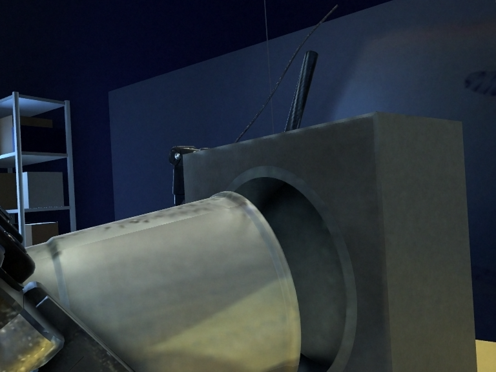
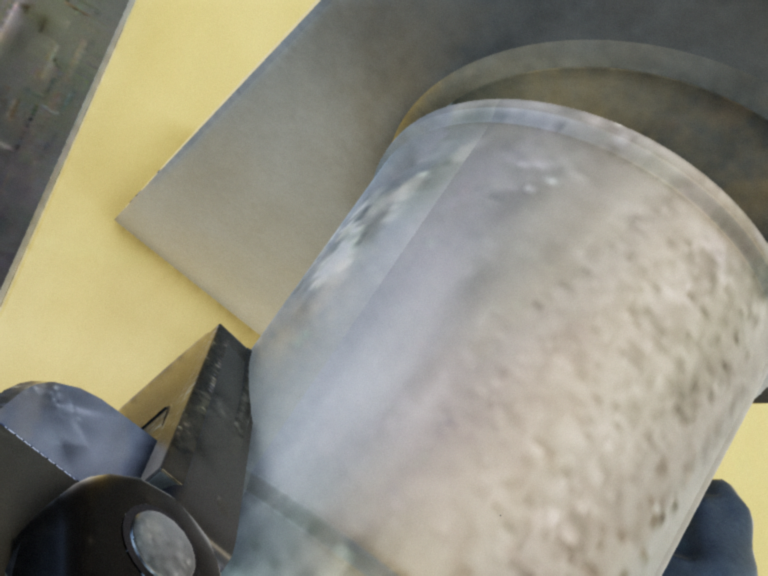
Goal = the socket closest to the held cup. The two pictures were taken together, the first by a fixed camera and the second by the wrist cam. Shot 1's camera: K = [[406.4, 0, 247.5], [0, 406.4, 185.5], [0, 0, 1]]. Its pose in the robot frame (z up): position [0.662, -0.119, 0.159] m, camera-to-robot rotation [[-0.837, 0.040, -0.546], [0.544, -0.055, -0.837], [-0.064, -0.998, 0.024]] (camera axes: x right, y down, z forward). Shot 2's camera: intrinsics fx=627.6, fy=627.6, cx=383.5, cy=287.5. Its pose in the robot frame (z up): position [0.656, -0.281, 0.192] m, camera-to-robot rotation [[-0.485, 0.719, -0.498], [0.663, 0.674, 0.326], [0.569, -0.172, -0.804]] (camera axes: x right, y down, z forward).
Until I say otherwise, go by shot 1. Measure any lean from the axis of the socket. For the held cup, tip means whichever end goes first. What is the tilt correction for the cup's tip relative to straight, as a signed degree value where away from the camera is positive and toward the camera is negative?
+8°

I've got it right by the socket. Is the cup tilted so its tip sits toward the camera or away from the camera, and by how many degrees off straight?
Tip toward the camera, 8°

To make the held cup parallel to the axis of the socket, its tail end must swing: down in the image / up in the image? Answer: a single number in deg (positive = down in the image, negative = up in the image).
-2

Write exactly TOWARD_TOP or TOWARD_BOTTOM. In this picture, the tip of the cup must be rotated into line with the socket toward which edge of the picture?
TOWARD_BOTTOM

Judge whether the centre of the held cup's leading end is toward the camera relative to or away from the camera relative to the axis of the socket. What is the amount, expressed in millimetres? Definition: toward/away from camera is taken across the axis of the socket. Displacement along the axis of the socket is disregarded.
Away, 4.0 mm

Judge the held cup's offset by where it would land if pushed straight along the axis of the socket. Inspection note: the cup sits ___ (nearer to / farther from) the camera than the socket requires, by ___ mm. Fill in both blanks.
Farther from, 4.0 mm
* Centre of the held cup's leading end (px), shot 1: [240, 291]
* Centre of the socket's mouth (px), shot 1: [266, 278]
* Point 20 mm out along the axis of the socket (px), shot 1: [215, 290]
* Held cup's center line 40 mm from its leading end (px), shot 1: [115, 327]
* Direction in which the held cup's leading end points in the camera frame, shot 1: [0.86, -0.12, 0.50]
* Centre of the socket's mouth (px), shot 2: [593, 248]
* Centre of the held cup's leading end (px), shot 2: [549, 279]
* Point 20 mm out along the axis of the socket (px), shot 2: [554, 348]
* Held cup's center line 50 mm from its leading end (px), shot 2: [366, 564]
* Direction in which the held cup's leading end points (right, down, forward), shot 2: [0.56, -0.69, 0.46]
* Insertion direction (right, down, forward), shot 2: [0.44, -0.76, 0.48]
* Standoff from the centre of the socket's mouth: 8.6 mm
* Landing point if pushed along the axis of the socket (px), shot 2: [566, 239]
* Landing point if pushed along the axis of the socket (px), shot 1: [261, 286]
